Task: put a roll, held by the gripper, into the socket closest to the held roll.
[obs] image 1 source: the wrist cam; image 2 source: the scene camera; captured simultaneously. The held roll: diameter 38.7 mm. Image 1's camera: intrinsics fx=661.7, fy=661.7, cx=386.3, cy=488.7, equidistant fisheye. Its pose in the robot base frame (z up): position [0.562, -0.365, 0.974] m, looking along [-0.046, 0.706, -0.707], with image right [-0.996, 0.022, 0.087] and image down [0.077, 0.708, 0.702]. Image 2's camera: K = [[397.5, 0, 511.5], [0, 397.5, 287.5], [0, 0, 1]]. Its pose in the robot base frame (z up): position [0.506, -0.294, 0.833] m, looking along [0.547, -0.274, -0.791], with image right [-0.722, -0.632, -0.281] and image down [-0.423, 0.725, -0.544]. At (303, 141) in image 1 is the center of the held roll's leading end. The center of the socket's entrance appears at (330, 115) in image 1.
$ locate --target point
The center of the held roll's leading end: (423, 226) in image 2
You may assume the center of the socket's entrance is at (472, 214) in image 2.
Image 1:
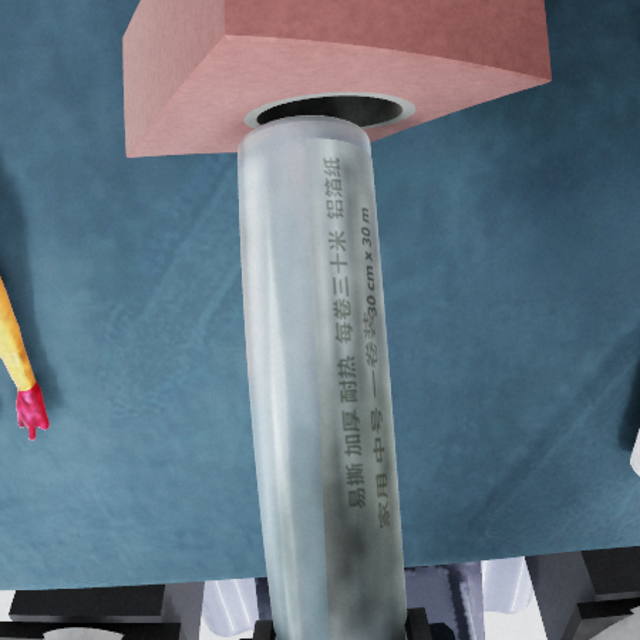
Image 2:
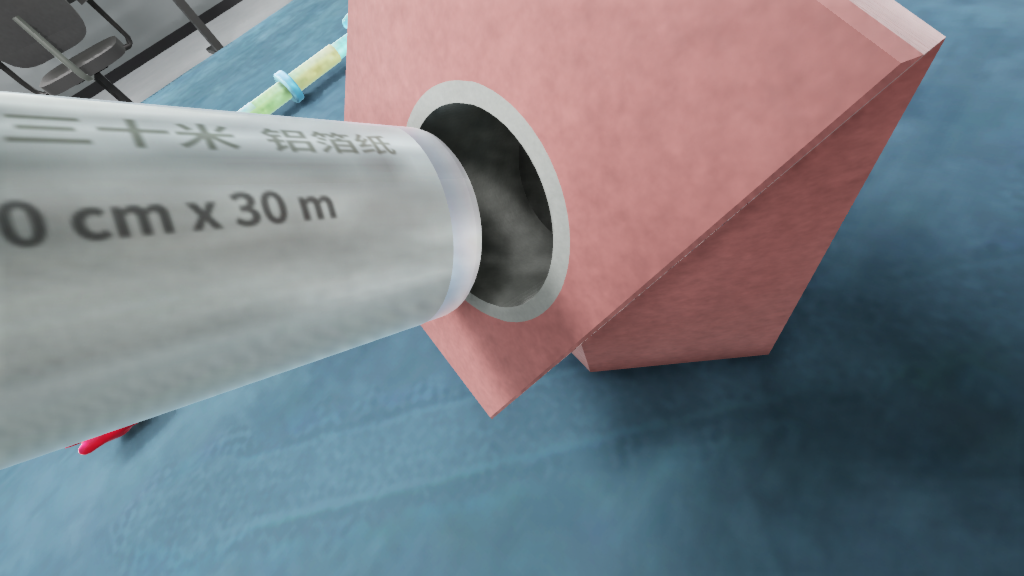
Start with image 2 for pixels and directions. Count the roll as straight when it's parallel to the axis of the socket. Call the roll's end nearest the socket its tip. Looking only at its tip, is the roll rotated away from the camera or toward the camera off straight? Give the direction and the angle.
Away from the camera, 7°
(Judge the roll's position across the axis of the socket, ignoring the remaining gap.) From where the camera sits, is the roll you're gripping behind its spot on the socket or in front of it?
Behind
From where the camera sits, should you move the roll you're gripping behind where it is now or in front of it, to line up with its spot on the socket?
In front
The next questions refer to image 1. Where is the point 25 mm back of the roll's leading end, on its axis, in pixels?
(307, 219)
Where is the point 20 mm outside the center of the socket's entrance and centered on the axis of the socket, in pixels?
(334, 180)
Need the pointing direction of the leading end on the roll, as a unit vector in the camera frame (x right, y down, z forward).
[-0.08, -0.99, -0.10]
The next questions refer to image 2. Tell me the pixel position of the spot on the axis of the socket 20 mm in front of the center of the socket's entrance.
(386, 249)
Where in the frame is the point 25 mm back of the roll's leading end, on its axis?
(299, 242)
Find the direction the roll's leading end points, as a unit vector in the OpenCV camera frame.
[0.66, -0.22, 0.72]
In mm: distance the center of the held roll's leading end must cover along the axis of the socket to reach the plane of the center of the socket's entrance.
6.7 mm
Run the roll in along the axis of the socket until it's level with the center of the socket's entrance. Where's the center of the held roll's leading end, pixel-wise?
(448, 216)
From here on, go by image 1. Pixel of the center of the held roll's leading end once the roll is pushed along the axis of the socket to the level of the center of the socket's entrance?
(302, 119)
